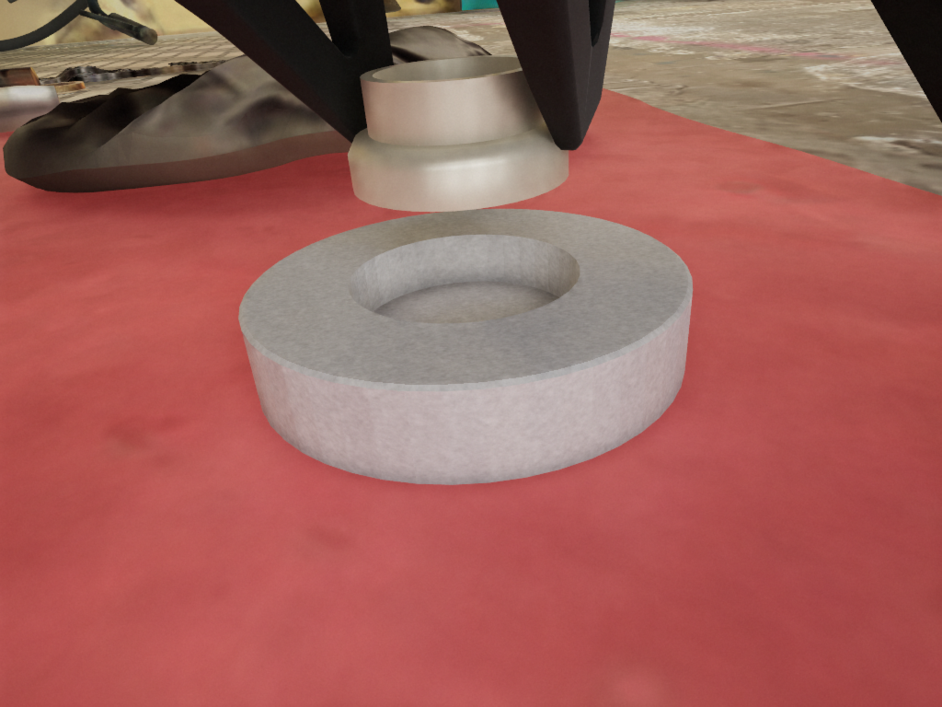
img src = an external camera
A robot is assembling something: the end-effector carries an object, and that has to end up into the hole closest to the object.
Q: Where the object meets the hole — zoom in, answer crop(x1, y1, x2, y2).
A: crop(260, 0, 660, 400)
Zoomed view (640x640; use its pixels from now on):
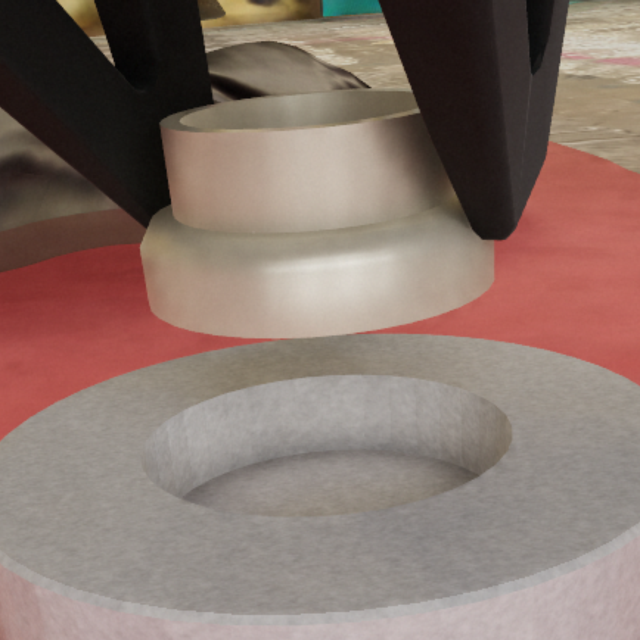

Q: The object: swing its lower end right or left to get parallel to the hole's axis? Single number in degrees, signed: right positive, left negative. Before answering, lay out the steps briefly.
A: Lower end at (321, 283)
10 mm back along its center line: (313, 189)
If it were straight, that would be at (314, 189)
The difference has a component of 1.0 px left
At about 9.44 px/mm, that's 1.0 / 9.44 = 0.1 mm
Its upper end leans asin(0.1 / 10) = 1° that way, so its lower end points right
Answer: -1

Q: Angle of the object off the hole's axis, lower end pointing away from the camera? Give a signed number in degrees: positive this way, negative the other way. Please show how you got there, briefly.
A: If it were straight, the object would be seen about 76° from end-on
It's seen about 75° from end-on
Its upper end leans 76 - 75 = 1° closer to the camera, so its lower end points farther from the camera
Answer: 1

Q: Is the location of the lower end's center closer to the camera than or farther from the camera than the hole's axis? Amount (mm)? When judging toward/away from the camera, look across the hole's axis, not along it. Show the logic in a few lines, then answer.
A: Lower end at (321, 283), hole at (325, 435)
Gap along the axis ≈ 17.1 mm
Pushed straight in, it lands at (332, 428)
Its miss has a component of 6.4 px farther from the camera
Scale that way ≈ 3.14 px/mm
Offset = 6.4 / 3.14 = 2.0 mm
Answer: Farther, 2.0 mm
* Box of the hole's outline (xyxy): [142, 374, 512, 517]
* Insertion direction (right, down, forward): [0.07, 0.88, 0.48]
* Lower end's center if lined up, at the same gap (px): (314, 288)
